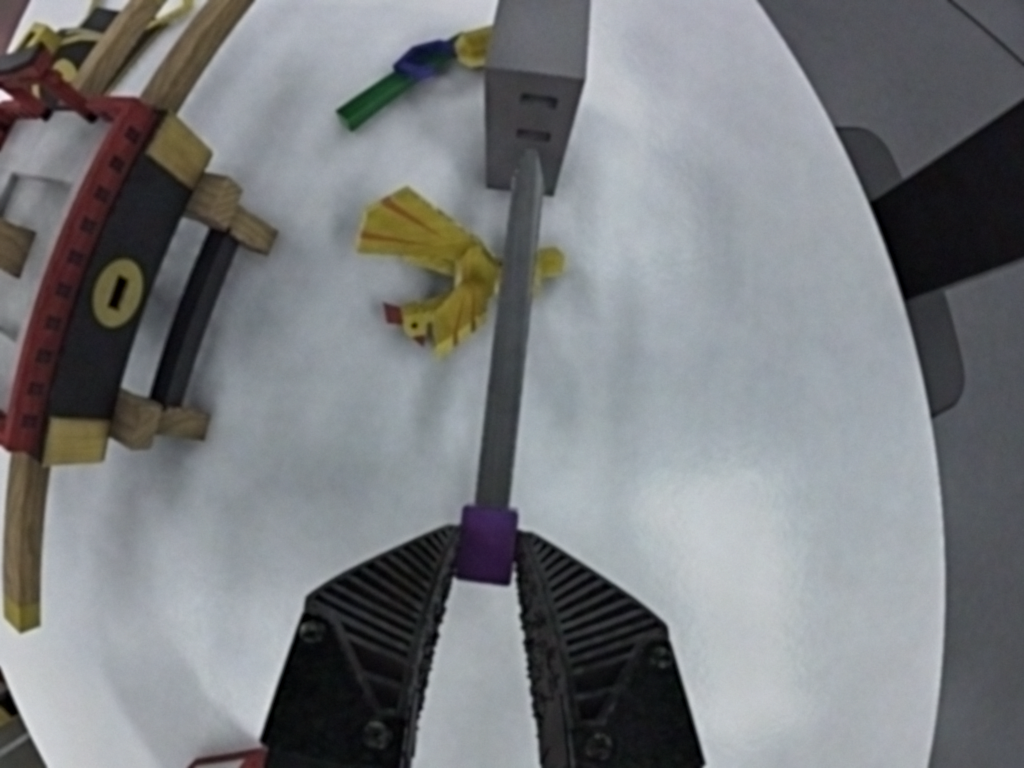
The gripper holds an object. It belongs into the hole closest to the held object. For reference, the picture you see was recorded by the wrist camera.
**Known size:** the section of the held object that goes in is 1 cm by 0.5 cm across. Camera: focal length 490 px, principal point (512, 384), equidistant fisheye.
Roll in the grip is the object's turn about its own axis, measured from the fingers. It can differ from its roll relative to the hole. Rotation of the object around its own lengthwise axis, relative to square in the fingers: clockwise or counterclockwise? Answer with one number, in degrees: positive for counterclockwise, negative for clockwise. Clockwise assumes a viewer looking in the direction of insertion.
7
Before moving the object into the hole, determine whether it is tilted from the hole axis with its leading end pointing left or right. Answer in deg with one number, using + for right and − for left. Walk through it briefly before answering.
Leading end at (532, 151)
50 mm back along its center line: (516, 289)
If it were straight, that would be at (515, 291)
The difference has a component of 1.0 px right
At about 3.32 px/mm, that's 1.0 / 3.32 = 0.3 mm
Its tail end leans asin(0.3 / 50) = 0° that way
Answer: 0
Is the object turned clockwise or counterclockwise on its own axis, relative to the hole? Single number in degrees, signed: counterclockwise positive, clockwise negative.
5
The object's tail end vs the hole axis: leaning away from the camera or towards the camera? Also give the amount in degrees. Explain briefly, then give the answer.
If it were straight, the object would be seen about 58° from end-on
It's seen about 55° from end-on
Its tail end leans 58 - 55 = 3° towards the camera, so its leading end points away from the camera
Answer: towards, 3°
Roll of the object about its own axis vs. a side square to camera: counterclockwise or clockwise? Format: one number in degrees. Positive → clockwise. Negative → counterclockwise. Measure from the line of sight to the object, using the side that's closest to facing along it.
-4
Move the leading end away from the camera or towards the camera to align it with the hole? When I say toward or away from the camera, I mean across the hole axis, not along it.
towards
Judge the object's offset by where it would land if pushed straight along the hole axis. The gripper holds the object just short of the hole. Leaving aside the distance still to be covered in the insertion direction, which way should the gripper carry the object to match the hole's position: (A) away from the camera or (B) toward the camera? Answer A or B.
B
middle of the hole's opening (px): (533, 135)
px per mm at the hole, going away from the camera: 1.6
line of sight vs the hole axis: 56°
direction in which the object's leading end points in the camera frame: [0.11, -0.98, 0.13]
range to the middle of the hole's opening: 16.9 cm
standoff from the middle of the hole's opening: 4.1 mm
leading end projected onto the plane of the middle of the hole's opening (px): (533, 141)
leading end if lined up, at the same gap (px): (532, 145)
